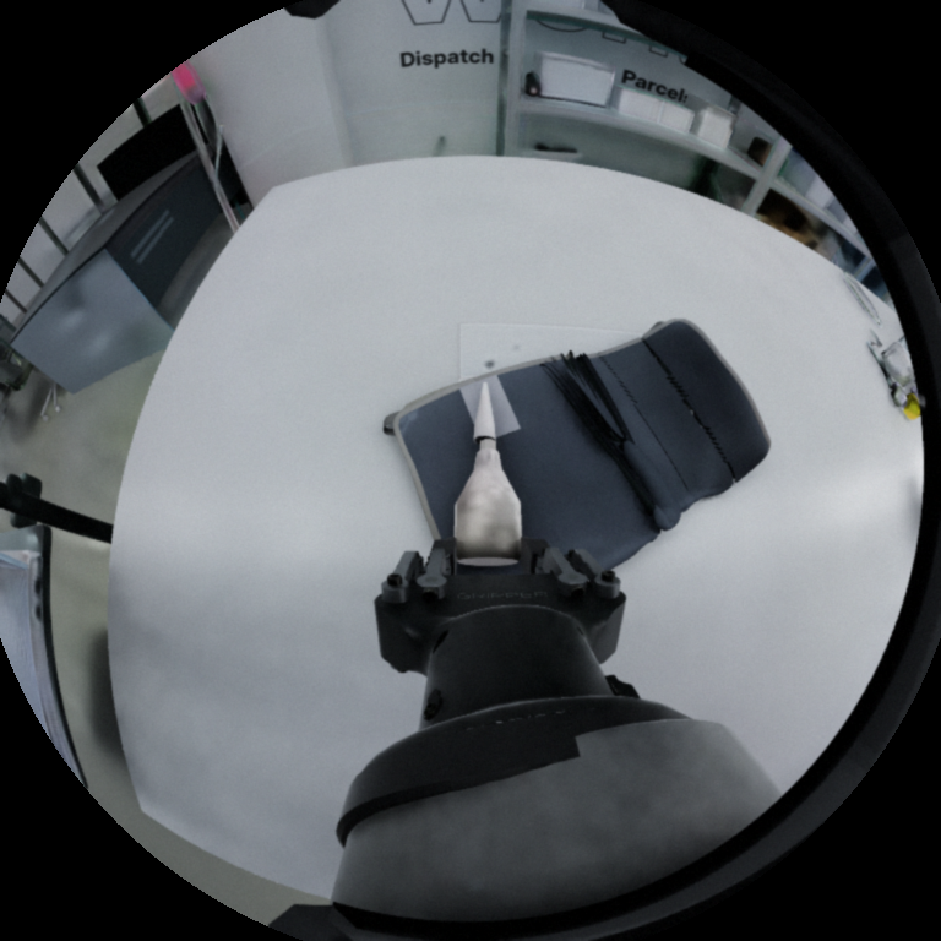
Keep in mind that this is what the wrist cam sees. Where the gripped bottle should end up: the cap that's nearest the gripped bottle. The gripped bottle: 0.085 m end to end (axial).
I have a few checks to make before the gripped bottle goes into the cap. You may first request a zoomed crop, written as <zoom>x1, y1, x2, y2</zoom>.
<zoom>430, 380, 560, 510</zoom>
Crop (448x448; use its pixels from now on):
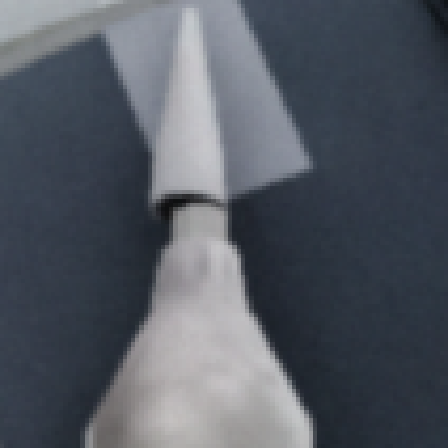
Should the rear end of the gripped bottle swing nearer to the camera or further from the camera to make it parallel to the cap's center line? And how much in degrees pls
Further, 1°
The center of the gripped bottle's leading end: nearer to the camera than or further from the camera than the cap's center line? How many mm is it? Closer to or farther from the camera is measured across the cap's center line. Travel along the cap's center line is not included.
Further, 1.7 mm
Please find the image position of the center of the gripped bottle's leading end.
(199, 216)
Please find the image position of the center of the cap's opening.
(188, 209)
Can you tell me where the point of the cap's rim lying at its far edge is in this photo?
(188, 224)
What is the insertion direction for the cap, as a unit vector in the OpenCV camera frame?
[0.03, -0.92, 0.38]
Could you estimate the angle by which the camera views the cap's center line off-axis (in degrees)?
63°
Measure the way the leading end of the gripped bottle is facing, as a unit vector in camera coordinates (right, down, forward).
[0.02, -0.92, 0.39]
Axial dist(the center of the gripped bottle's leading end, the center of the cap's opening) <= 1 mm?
Yes
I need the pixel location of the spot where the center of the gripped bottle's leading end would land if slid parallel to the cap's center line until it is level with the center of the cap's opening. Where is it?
(199, 213)
